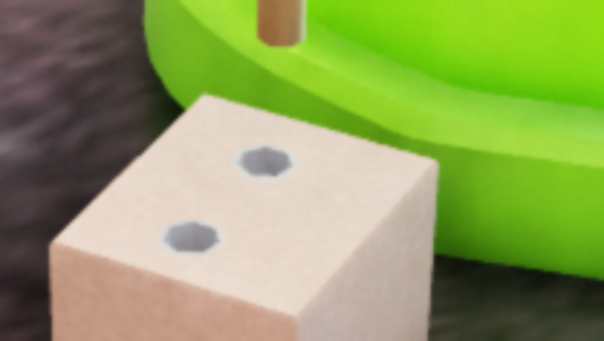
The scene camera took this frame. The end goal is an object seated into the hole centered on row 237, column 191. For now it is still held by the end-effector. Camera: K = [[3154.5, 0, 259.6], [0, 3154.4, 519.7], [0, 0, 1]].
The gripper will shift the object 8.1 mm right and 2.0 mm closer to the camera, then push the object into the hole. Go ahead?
No. That move goes the wrong way. Shift the object 8.1 mm left and 2.0 mm closer to the camera. Then push it straight in.
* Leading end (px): (280, 36)
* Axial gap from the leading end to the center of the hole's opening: 21.1 mm
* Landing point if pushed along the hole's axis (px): (275, 227)
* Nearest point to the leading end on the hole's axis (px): (192, 46)
